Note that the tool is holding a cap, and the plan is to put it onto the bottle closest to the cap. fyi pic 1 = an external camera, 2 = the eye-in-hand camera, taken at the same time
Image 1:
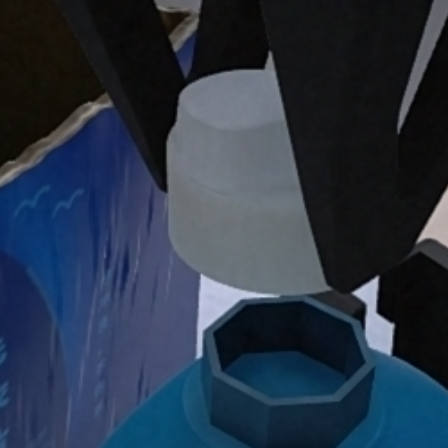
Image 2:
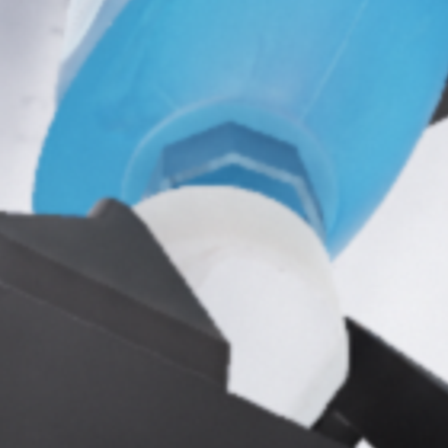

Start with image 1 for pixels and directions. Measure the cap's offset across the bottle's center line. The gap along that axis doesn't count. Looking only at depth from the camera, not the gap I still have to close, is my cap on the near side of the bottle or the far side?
It's on the far side.
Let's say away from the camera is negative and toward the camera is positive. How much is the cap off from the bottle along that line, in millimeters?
-3.1 mm
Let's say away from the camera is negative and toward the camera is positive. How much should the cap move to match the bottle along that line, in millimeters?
+3.1 mm
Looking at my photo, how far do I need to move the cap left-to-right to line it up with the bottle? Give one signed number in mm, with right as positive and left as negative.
+3.3 mm
